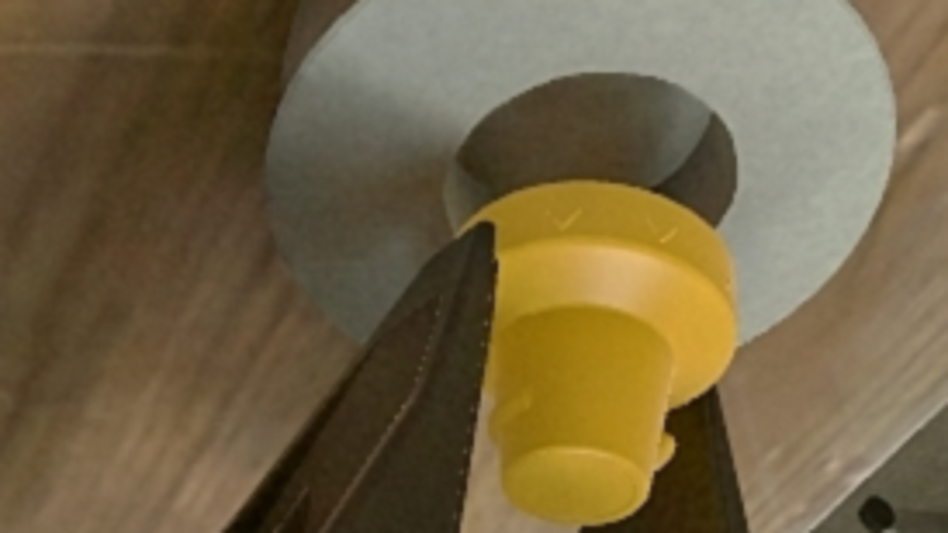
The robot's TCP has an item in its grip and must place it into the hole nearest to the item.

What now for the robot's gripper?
Tilt the item's rear end 11° right and 4° towards the camera, pivoting on its leading end. Shift the item 3 mm right and 6 mm towards the camera. Then slide it straight in.
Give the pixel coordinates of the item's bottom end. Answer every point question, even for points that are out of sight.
[591, 279]
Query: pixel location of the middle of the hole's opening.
[594, 190]
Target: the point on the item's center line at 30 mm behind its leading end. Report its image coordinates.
[575, 485]
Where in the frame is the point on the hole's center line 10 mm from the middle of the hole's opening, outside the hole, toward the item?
[603, 239]
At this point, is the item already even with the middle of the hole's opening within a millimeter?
no
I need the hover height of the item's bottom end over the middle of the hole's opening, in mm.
11 mm
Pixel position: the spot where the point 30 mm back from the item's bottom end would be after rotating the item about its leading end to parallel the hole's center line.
[621, 471]
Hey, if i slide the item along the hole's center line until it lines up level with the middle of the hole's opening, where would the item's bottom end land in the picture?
[582, 221]
